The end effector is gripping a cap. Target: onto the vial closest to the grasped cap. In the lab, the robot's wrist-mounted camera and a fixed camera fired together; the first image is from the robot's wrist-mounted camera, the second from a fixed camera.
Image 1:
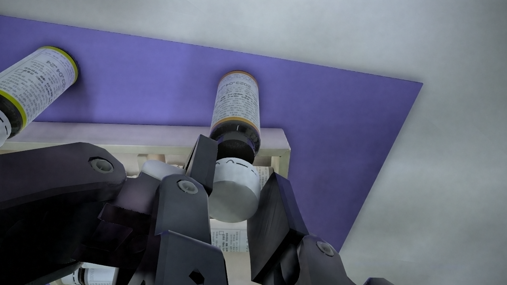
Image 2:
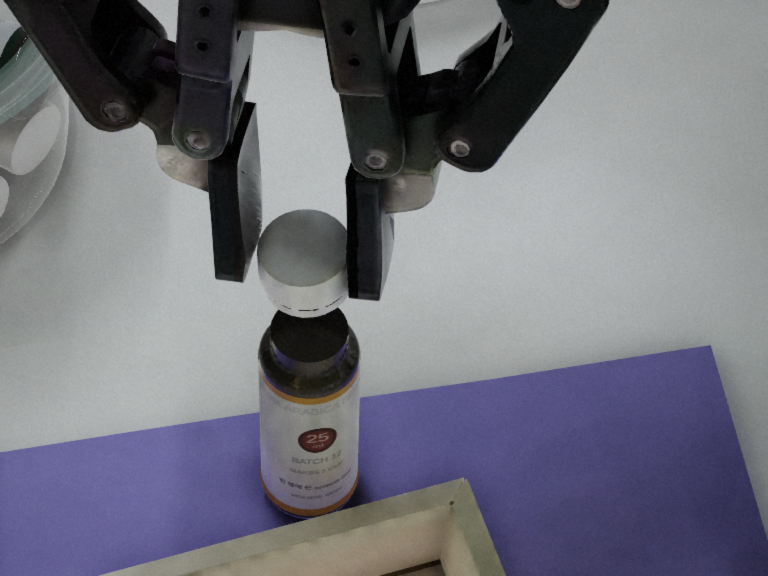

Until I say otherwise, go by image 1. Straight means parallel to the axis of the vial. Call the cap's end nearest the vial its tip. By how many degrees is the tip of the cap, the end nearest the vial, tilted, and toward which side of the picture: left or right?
4.2° to the right
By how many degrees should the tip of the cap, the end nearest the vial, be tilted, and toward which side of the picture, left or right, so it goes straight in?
4.2° to the left
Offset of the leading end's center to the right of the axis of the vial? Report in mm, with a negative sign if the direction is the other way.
0.4
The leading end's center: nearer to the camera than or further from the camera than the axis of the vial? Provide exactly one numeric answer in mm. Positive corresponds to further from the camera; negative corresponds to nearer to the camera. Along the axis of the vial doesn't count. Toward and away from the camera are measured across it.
-2.3
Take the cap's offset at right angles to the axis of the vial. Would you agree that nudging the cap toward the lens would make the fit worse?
Yes
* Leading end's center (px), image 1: (233, 178)
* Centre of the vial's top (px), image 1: (233, 156)
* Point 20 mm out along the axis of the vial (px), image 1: (231, 187)
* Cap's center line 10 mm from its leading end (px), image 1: (230, 196)
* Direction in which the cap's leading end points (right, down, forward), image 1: [0.06, -0.57, 0.82]
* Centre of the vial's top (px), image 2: (309, 329)
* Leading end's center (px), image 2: (308, 279)
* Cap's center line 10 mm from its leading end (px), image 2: (305, 255)
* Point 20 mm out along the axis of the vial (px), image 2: (309, 280)
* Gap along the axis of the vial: 17.1 mm
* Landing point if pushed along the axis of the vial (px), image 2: (308, 321)
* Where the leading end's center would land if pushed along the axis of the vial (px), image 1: (234, 152)
